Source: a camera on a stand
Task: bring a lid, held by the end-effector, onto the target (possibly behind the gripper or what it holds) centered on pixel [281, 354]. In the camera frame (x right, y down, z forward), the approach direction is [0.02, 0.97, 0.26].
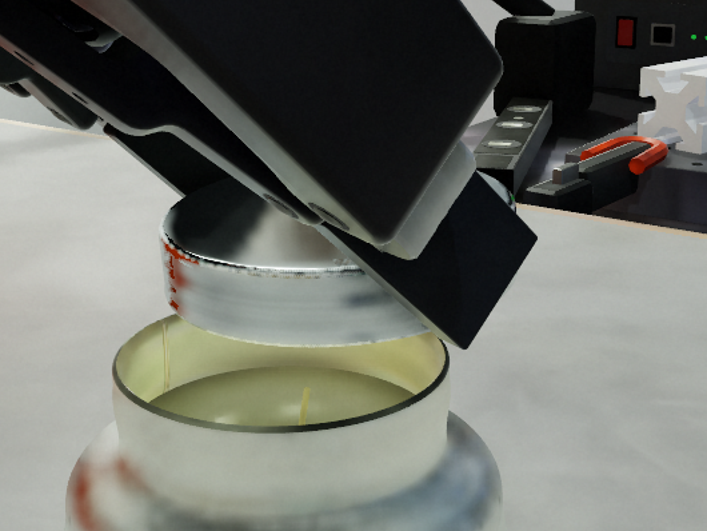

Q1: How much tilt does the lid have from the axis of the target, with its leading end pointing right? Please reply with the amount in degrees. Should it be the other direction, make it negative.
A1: 3.7
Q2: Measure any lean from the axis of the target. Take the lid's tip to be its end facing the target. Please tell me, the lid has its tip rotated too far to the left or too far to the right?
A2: Too far to the right.
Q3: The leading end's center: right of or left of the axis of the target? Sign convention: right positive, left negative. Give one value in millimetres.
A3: 10.9
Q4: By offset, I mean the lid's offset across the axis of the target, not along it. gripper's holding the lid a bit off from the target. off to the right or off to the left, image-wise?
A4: to the right
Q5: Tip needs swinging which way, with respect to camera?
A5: Toward the camera.
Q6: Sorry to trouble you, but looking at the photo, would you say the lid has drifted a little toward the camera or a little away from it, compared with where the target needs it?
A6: away
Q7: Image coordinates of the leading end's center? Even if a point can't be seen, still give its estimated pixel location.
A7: (340, 272)
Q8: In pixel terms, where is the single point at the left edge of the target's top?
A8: (111, 357)
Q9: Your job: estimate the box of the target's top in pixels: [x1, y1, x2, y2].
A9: [111, 296, 448, 430]
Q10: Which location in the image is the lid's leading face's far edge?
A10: (335, 215)
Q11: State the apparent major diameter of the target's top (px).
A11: 337
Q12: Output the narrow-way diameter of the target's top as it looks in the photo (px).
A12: 134
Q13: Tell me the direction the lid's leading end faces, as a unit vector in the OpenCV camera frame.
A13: [0.08, 0.95, 0.30]
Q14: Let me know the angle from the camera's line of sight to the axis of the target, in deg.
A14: 67.2
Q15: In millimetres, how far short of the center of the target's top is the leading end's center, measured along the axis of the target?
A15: 11.3 mm
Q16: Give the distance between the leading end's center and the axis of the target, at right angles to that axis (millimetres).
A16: 15.1
